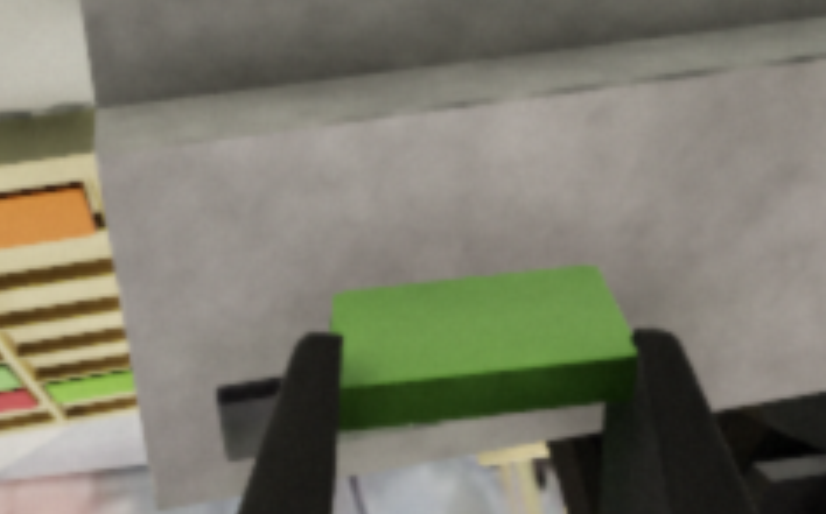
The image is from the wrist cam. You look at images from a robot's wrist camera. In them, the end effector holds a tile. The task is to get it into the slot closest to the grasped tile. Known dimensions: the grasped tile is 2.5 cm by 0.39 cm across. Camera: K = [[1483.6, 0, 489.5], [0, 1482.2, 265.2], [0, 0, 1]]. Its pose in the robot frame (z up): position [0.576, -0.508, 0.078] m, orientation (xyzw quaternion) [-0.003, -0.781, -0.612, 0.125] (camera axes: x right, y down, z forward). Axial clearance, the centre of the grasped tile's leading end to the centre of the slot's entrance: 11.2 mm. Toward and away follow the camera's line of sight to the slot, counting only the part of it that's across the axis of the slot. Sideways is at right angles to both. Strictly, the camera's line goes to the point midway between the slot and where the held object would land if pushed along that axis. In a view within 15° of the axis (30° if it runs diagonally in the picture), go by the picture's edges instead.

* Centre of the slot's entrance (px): (364, 400)
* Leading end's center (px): (467, 296)
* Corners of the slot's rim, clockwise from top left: (214, 387), (500, 339), (506, 413), (226, 463)
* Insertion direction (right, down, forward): [-0.23, -0.30, 0.92]
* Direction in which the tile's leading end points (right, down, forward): [-0.08, -0.29, 0.95]
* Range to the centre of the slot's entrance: 15.4 cm
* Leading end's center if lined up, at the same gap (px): (382, 446)
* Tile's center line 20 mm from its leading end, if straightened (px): (520, 375)
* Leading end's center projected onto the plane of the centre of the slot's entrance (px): (442, 260)
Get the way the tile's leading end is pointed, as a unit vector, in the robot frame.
[-0.15, 0.85, -0.50]
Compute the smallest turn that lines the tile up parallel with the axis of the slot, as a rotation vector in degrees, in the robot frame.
[-2, -5, -7]
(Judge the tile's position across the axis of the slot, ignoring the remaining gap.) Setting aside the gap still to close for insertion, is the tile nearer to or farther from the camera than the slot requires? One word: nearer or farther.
nearer
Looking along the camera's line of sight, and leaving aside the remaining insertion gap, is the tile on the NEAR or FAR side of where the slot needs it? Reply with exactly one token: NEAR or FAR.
NEAR
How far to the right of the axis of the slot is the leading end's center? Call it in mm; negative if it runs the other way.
14
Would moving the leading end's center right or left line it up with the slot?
Left
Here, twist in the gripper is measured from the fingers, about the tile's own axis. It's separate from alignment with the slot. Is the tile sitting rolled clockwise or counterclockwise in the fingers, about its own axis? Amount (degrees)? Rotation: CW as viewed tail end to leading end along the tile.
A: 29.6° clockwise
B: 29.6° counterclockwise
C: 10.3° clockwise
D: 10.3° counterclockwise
D
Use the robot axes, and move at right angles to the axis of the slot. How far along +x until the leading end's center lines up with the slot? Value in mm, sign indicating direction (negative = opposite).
10
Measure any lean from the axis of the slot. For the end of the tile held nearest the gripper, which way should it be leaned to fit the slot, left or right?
right
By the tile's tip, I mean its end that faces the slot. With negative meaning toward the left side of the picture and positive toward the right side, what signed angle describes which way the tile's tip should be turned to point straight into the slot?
-7.5°
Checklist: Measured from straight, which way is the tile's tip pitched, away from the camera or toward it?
The tip is pitched 4.9° away from the camera.
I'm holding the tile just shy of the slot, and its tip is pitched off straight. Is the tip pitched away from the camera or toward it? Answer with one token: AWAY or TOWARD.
AWAY
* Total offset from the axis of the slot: 17 mm
